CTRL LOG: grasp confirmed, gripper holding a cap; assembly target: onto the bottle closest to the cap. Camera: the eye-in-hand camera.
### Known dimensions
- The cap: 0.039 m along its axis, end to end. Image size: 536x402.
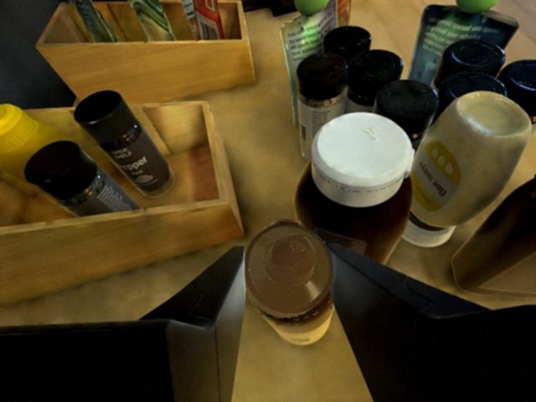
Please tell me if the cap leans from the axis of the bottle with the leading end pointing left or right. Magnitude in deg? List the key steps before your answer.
Leading end at (284, 275)
30 mm back along its center line: (294, 252)
If it were straight, that would be at (274, 242)
The difference has a component of 16.7 px right
At about 3.45 px/mm, that's 16.7 / 3.45 = 4.8 mm
Its top leans asin(4.8 / 30) = 9° that way, so its leading end points left
So: left, 9°
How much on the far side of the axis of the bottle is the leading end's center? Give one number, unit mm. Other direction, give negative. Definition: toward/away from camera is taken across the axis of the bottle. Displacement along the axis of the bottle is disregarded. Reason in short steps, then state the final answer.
Leading end at (284, 275), bottle at (284, 242)
Gap along the axis ≈ 7.3 mm
Pushed straight on, it lands at (286, 280)
Its miss has a component of 37.3 px to the near side
Scale that way ≈ 2.3 px/mm
Offset = 37.3 / 2.3 = 16.2 mm
So: -16.2
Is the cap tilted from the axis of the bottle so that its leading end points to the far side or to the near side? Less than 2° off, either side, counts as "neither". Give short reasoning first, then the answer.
Leading end at (284, 275)
30 mm back along its center line: (294, 252)
If it were straight, that would be at (274, 242)
The difference has a component of 13.4 px to the near side
At about 3.21 px/mm, that's 13.4 / 3.21 = 4.2 mm
Its top leans asin(4.2 / 30) = 8° that way, so its leading end points to the far side
So: far side
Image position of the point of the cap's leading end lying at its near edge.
(293, 317)
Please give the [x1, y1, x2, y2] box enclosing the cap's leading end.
[243, 236, 324, 318]
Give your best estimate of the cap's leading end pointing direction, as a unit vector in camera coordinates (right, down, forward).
[-0.05, 0.44, 0.90]
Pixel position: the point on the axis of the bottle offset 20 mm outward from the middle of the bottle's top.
(279, 220)
